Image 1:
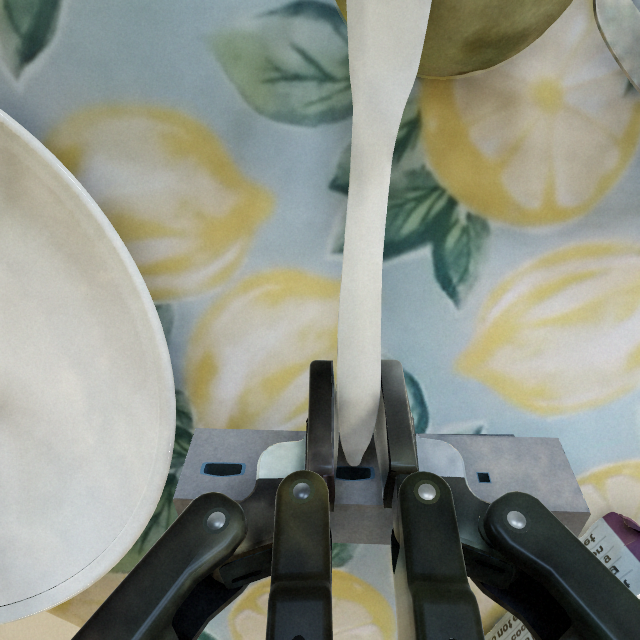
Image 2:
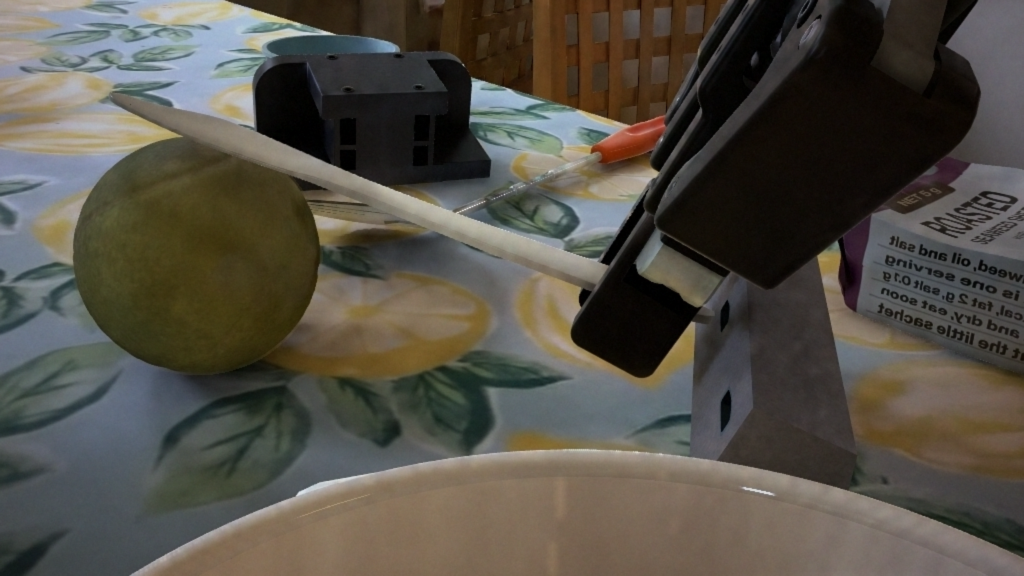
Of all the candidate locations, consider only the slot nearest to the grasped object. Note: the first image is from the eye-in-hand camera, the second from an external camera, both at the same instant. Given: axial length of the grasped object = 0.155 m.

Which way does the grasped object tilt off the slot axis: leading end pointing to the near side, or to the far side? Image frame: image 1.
Near side

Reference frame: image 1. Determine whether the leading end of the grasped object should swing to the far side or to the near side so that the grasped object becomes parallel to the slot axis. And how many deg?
Far side, 5°

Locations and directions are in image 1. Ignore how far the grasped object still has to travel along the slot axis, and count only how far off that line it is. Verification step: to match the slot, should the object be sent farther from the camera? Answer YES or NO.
NO
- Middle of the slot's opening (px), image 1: [351, 473]
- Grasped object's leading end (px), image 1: [353, 462]
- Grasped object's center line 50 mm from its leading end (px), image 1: [362, 325]
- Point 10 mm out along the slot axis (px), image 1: [352, 452]
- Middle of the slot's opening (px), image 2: [724, 314]
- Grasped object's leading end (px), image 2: [712, 318]
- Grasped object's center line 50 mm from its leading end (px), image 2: [516, 244]
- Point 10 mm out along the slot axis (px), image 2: [686, 297]
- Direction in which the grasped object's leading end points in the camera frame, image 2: [0.94, 0.35, -0.03]
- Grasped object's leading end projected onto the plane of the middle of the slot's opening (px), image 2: [719, 321]
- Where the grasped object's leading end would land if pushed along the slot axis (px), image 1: [353, 466]

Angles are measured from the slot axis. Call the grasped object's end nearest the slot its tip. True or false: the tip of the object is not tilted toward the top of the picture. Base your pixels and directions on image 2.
False

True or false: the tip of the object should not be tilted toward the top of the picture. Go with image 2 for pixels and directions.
True
